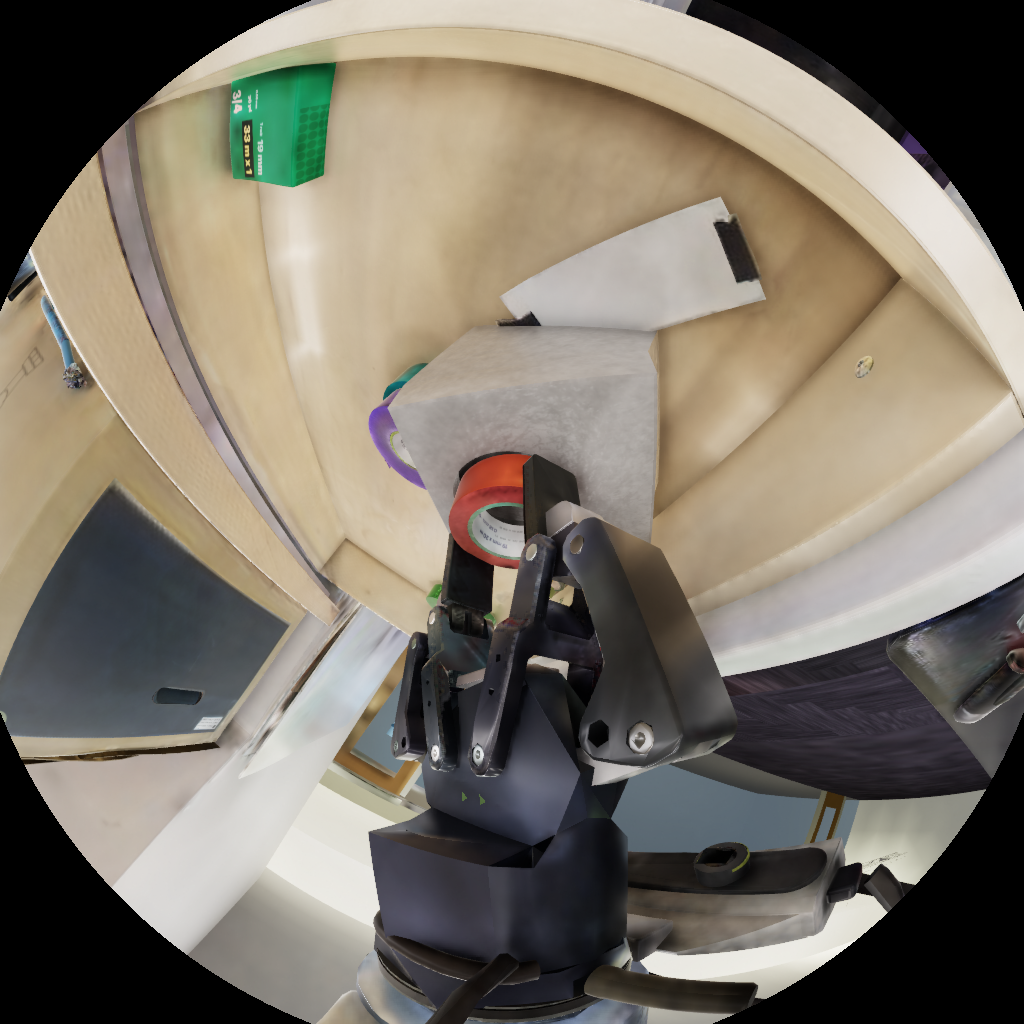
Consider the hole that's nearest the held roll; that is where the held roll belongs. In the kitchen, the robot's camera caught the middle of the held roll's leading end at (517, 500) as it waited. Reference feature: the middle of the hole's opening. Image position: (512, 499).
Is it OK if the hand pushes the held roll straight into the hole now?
No. Move the held roll 2.2 mm to the left and 0.7 mm further from the camera. Then slide it straight in.
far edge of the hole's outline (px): (505, 537)
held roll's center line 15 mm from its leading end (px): (513, 526)
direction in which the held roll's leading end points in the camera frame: [0.12, -0.73, 0.67]
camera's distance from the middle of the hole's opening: 16.6 cm
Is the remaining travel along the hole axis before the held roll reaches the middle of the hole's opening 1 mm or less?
yes
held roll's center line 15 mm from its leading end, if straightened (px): (512, 526)
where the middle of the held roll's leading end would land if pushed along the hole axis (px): (517, 499)
